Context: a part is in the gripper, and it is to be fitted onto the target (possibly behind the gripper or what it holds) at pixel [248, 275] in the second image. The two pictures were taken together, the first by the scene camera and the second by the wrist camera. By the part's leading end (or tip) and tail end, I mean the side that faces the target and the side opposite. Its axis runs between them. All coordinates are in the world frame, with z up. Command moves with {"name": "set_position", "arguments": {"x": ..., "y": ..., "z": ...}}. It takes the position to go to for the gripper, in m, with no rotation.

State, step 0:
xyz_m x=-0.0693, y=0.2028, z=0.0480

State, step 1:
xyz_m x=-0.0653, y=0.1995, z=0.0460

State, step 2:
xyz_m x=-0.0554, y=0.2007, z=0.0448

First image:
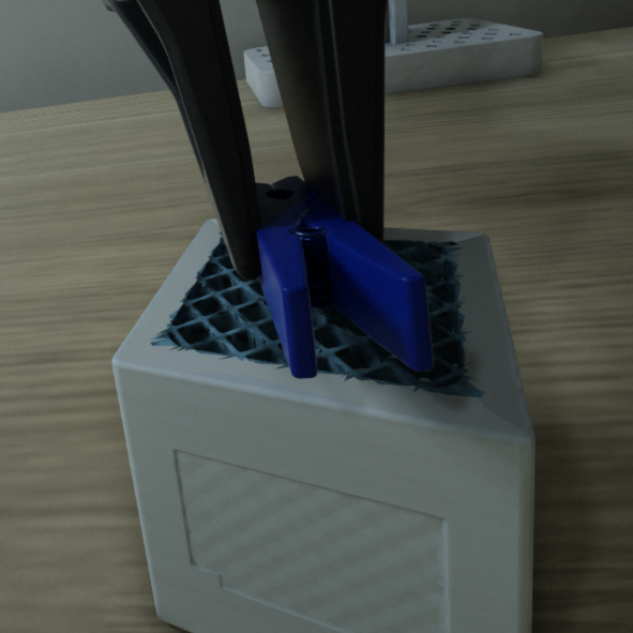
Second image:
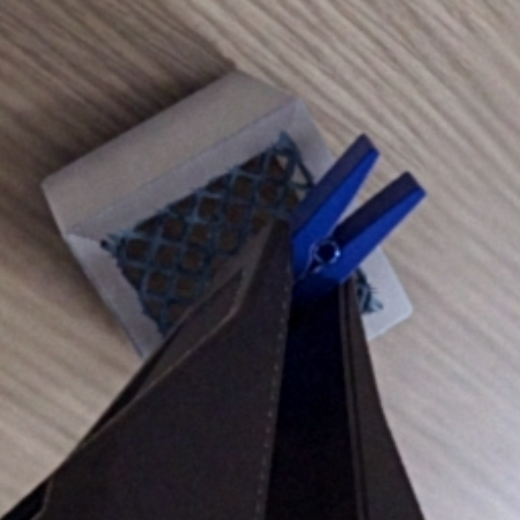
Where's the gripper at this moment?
x=-0.0554, y=0.2007, z=0.0448
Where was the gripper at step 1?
x=-0.0653, y=0.1995, z=0.0460
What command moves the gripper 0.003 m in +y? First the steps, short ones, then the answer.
Now at x=-0.0554, y=0.2007, z=0.0448
Move by x=0.0000, y=0.0030, z=0.0000
x: -0.0554 + 0.0000 = -0.0554
y: 0.2007 + 0.0030 = 0.2037
z: 0.0448 + 0.0000 = 0.0448
So: {"name": "set_position", "arguments": {"x": -0.0554, "y": 0.2037, "z": 0.0448}}
